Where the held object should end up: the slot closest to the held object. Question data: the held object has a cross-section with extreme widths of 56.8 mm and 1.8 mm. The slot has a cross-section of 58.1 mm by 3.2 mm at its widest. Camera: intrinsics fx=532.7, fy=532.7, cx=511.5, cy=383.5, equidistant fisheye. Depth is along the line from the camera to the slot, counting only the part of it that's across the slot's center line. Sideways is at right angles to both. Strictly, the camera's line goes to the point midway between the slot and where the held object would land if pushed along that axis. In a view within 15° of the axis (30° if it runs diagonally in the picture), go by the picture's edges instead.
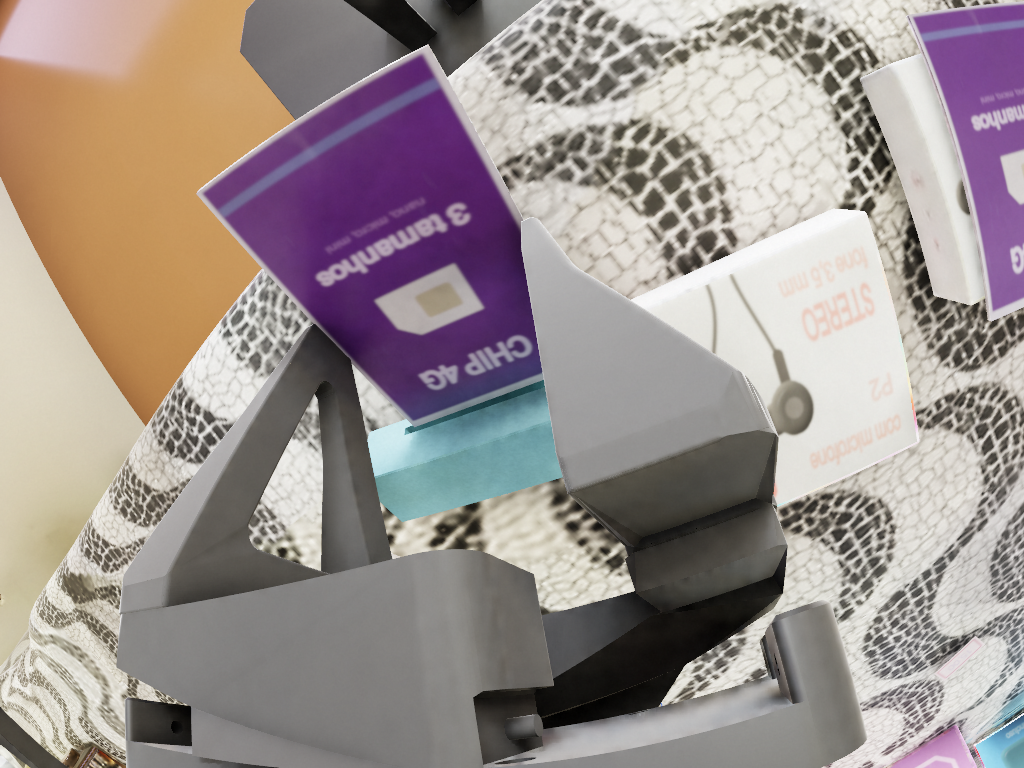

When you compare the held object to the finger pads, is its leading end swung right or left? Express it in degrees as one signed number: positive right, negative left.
-1

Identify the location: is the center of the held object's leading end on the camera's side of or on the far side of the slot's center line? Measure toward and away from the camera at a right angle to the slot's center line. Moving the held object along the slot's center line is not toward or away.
Camera's side

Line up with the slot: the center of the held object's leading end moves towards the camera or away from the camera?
Away

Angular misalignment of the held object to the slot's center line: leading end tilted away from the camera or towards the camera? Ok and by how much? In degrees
Away, 6 deg

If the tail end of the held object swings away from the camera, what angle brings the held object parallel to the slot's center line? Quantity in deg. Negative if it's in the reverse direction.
6

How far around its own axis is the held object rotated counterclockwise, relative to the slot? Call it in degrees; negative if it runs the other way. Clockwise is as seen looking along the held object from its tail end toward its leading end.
1

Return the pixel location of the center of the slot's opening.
(488, 402)

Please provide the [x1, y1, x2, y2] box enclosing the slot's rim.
[404, 366, 582, 435]

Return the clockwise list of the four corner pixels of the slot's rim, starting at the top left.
(405, 427), (581, 366), (582, 373), (404, 435)

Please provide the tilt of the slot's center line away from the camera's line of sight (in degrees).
51 deg

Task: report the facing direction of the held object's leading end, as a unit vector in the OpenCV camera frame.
[0.41, 0.58, 0.71]

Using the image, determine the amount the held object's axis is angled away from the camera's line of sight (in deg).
45 deg

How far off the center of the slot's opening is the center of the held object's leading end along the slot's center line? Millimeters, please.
2.6 mm

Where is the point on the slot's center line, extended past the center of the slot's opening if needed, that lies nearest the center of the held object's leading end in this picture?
(484, 396)

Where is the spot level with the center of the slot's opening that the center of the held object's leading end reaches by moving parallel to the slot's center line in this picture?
(503, 399)
